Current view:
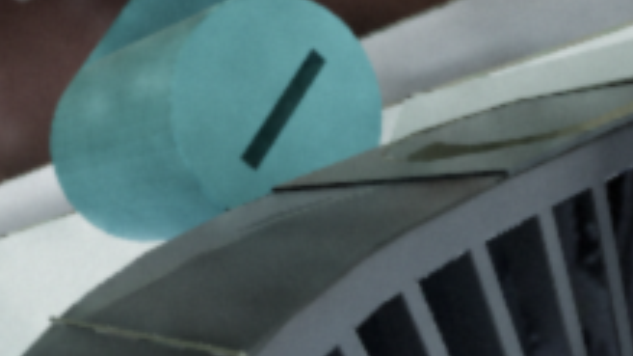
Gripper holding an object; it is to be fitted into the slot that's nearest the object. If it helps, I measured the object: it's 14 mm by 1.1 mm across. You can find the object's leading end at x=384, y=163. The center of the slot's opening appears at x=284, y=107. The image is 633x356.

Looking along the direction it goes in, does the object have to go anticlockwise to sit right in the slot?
No
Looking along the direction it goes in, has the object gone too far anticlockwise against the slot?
Yes
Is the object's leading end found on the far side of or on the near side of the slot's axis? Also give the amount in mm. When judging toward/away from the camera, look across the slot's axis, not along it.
2 mm to the far side
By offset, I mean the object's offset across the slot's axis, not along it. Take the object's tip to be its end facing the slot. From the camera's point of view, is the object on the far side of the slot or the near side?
The far side
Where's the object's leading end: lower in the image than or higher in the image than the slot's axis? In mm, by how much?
8 mm lower
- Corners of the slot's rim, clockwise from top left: x=312, y=47, x=326, y=60, x=255, y=171, x=240, y=158
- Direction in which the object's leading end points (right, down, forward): [-0.61, 0.17, 0.78]
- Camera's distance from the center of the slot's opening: 11.7 cm
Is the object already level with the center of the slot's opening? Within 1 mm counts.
No
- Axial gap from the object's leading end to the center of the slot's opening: 14 mm
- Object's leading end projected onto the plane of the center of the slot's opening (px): x=311, y=175
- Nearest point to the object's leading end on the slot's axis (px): x=355, y=89
